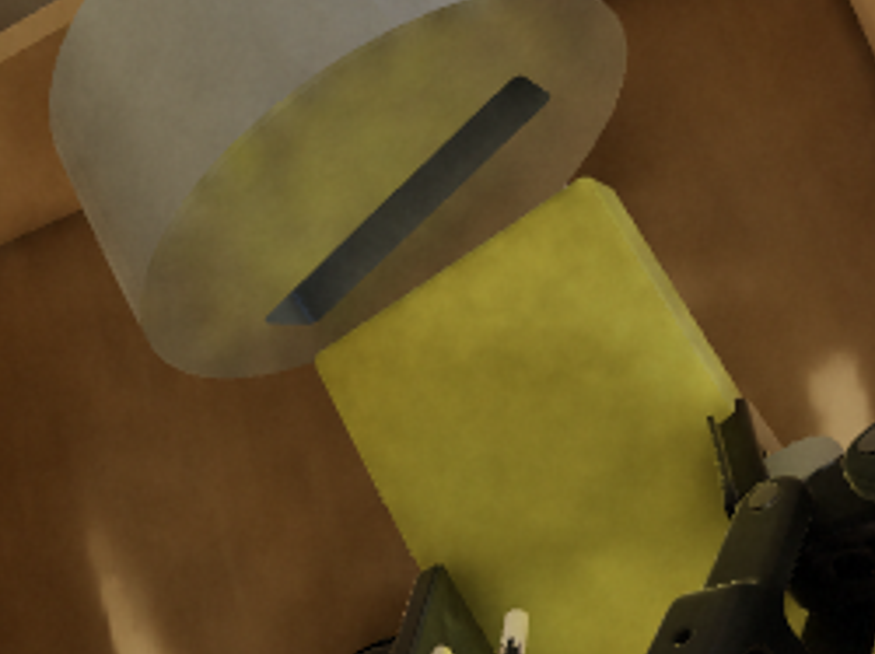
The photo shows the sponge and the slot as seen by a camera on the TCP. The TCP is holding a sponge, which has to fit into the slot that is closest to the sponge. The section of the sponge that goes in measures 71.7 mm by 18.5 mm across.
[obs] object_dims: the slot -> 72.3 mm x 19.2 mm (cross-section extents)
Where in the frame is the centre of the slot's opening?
[405, 211]
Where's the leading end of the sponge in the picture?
[456, 272]
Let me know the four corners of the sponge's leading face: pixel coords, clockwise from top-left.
[308, 356], [583, 170], [609, 182], [351, 354]
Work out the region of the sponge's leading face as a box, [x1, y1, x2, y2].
[308, 170, 609, 356]
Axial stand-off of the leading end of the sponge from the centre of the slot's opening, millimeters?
11.5 mm
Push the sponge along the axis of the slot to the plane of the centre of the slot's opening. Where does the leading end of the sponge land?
[425, 230]
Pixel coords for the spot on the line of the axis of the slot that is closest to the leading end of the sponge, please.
[437, 255]
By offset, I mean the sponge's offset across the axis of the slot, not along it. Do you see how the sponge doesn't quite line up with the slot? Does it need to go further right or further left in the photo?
It needs to go further left.
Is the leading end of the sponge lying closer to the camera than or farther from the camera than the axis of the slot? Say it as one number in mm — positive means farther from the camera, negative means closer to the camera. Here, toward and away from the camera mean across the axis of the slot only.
14.3
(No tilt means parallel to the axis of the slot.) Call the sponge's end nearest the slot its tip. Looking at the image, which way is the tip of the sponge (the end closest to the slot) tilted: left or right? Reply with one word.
right
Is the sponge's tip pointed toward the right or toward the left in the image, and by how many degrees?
Toward the right, 8°
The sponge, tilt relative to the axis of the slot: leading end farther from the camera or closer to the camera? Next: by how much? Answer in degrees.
Closer, 5°
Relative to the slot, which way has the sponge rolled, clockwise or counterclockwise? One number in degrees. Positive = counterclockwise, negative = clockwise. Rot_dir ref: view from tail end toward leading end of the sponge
-1
